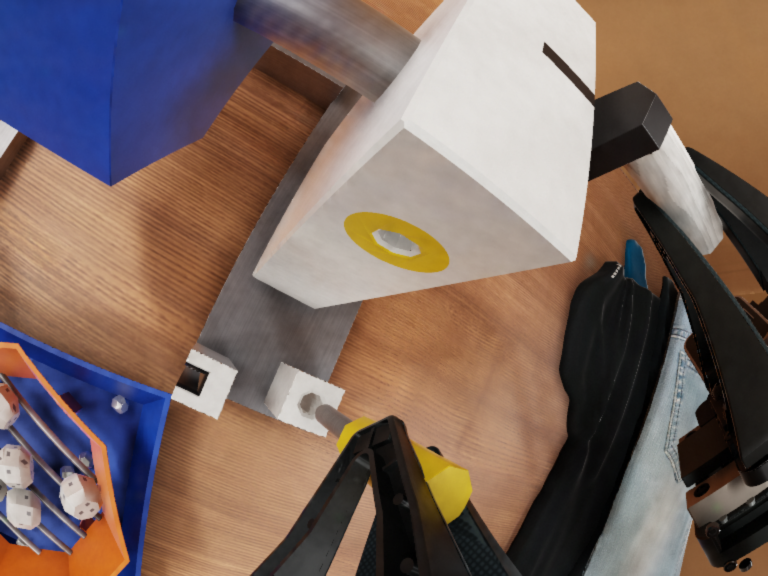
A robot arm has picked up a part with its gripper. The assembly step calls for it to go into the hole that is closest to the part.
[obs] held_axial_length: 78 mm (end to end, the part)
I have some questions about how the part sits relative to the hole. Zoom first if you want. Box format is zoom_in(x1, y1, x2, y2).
zoom_in(270, 360, 370, 460)
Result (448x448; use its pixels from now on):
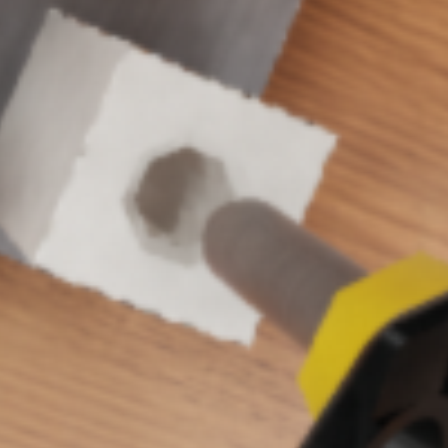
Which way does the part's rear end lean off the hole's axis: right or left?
right
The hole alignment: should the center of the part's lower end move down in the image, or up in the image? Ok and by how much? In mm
down, 1 mm
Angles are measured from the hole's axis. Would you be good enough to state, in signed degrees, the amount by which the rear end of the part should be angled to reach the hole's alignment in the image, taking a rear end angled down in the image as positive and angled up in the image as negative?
-5°
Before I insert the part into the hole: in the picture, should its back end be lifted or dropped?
Lifted
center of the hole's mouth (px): (189, 200)
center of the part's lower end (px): (225, 226)
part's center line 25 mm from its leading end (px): (342, 316)
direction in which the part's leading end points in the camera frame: [-0.50, 0.01, 0.87]
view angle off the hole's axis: 19 deg
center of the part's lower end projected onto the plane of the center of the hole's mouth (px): (172, 190)
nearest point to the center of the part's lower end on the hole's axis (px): (243, 237)
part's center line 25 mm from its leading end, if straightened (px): (323, 291)
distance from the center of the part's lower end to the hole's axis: 2 mm
